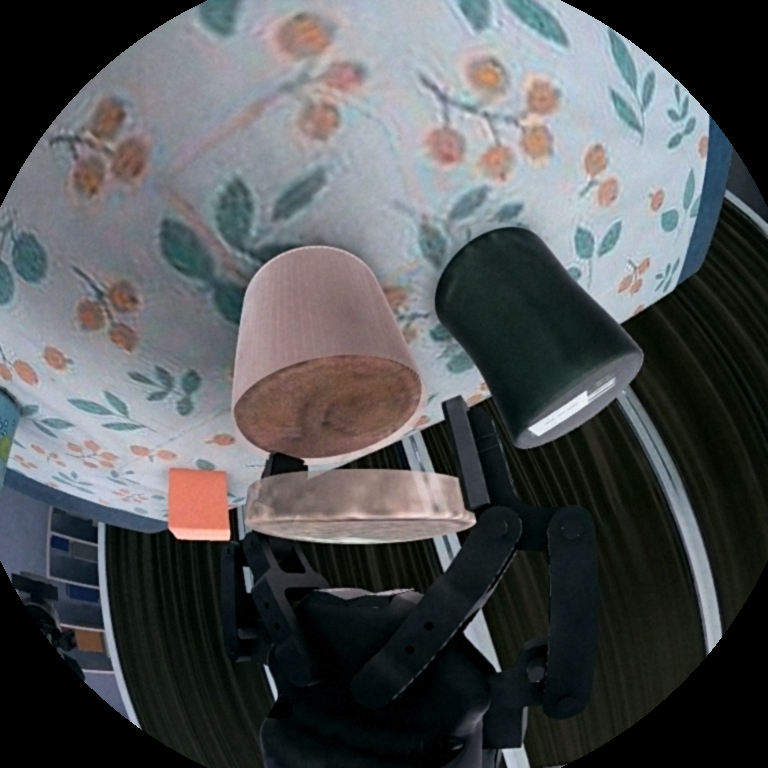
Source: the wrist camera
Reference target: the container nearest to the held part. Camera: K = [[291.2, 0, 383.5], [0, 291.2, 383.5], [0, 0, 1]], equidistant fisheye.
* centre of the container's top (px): (331, 419)
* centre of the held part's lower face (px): (360, 504)
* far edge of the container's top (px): (340, 455)
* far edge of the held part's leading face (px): (363, 520)
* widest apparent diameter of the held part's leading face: 224 px
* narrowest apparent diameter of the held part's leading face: 52 px
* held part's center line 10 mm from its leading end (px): (360, 530)
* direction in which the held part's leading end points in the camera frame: [-0.04, -0.81, 0.58]
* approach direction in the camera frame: [-0.26, -0.78, 0.57]
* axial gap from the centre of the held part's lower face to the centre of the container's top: 33.4 mm
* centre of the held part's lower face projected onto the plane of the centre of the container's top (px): (342, 426)
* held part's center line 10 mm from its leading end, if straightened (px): (366, 529)
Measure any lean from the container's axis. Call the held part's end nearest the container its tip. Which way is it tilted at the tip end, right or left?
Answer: right
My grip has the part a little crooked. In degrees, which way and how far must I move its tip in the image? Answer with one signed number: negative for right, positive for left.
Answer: 12°
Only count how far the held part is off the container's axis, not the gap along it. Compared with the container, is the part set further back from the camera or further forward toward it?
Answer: Further back
